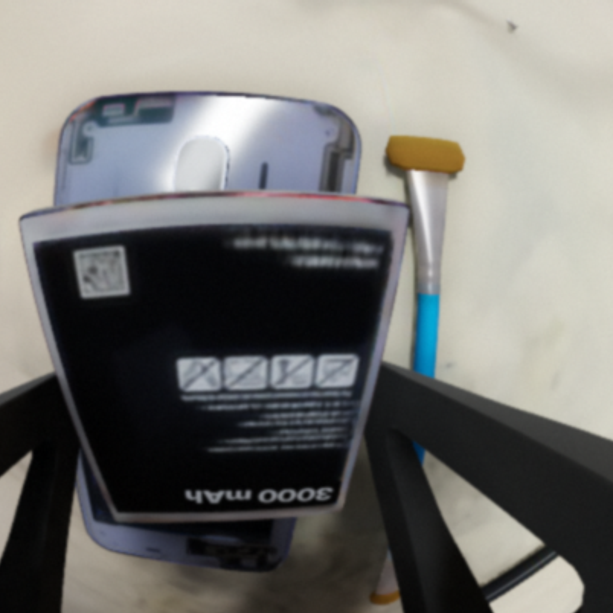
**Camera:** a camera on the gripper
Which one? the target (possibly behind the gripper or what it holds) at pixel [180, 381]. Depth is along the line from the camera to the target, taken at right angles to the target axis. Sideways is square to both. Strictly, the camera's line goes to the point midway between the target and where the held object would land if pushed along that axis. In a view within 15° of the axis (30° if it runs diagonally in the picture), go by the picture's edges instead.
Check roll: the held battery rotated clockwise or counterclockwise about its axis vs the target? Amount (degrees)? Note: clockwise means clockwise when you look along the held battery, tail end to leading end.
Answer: Counterclockwise, 5.4°
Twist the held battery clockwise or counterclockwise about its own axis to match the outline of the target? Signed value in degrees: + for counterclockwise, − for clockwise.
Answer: -5.4
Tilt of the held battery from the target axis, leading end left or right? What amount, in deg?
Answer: Left, 11.4°
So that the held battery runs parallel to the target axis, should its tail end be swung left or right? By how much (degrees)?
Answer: Left, 11.4°
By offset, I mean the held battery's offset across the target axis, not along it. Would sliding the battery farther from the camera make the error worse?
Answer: No
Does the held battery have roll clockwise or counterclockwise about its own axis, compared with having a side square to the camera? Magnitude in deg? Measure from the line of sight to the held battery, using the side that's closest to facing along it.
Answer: Counterclockwise, 2.8°
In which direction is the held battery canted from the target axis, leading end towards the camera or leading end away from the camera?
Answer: Towards
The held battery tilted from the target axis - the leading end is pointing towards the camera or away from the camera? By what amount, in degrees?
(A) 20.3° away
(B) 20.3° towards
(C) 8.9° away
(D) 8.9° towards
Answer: D
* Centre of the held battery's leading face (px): [218, 392]
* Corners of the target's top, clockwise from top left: [62, 99], [368, 108], [284, 575], [88, 547]
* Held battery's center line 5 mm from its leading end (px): [218, 408]
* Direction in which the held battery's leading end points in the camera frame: [-0.10, -0.60, 0.79]
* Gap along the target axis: 23.8 mm
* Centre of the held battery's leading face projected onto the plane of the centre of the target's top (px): [230, 354]
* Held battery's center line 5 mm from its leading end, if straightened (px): [215, 403]
